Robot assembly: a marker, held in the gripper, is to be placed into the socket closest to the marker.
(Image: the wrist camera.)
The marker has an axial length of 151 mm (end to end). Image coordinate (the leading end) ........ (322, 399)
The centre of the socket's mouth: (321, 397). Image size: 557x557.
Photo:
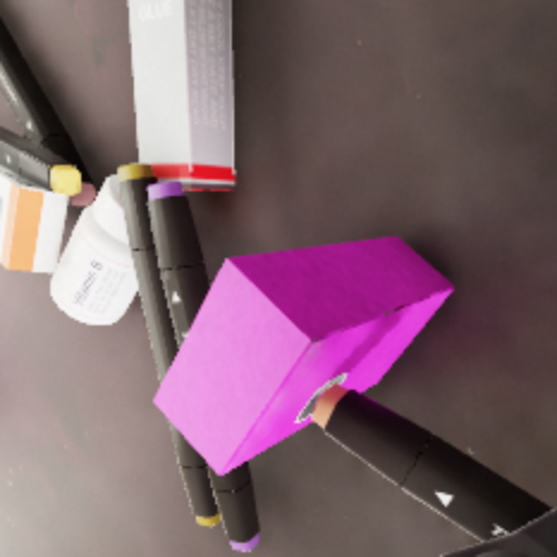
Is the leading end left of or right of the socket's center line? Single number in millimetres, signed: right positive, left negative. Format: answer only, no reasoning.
-0.3
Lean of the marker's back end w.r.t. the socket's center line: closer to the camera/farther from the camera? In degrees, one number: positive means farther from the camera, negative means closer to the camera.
0
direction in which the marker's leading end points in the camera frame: [-0.82, -0.52, 0.23]
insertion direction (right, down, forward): [-0.69, -0.68, 0.23]
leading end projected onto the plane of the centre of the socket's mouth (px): (317, 395)
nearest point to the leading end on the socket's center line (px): (326, 402)
